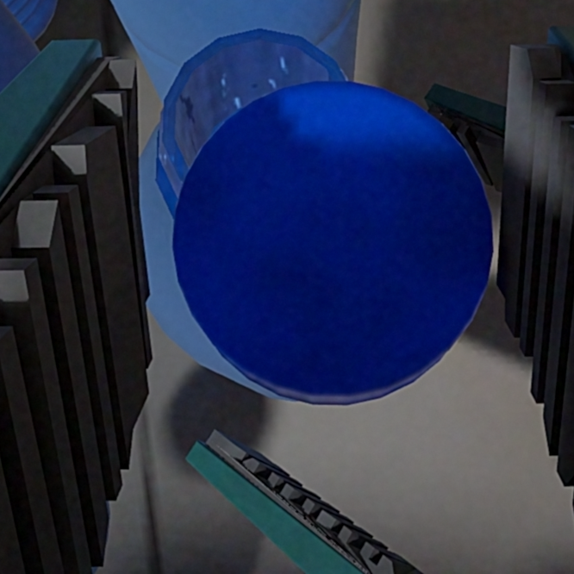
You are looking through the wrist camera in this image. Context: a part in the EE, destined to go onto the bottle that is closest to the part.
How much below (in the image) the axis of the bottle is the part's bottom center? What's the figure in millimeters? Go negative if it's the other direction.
19.5
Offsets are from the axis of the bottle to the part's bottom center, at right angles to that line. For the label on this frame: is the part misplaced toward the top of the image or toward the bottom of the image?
Bottom
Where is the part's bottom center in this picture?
(331, 254)
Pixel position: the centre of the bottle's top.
(259, 118)
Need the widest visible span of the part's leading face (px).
291
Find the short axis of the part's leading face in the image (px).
286
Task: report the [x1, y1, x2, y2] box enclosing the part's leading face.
[186, 117, 476, 405]
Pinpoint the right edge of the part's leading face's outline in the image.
(477, 253)
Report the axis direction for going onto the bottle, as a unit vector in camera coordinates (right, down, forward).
[0.03, 0.30, 0.95]
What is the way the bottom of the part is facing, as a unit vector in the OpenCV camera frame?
[0.04, 0.31, 0.95]
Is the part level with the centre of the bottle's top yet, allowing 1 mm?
No
